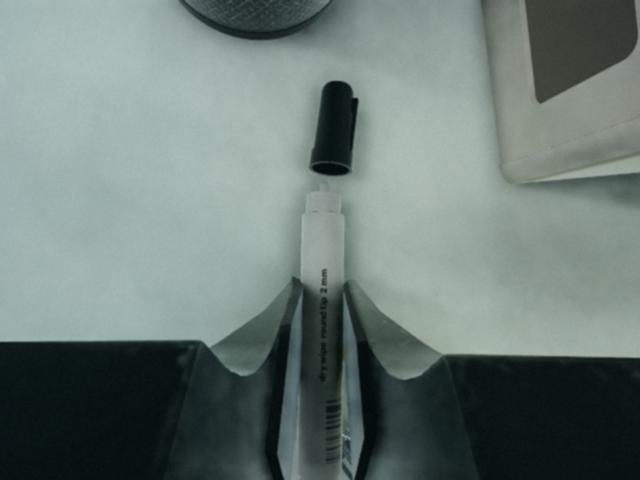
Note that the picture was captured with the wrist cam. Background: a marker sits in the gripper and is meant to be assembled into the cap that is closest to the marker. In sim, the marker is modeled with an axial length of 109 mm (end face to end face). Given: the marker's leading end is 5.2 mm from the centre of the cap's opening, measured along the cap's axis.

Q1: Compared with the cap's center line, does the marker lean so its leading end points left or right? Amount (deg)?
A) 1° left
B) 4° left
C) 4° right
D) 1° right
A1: B
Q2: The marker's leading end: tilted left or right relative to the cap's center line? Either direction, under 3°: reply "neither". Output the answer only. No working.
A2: left
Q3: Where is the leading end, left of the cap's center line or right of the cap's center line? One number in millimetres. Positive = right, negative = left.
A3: -1.8
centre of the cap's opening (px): [330, 169]
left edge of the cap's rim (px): [311, 167]
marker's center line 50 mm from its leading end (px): [322, 317]
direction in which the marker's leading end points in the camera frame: [0.02, -0.99, 0.16]
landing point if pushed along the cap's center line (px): [325, 168]
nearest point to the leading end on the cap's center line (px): [329, 182]
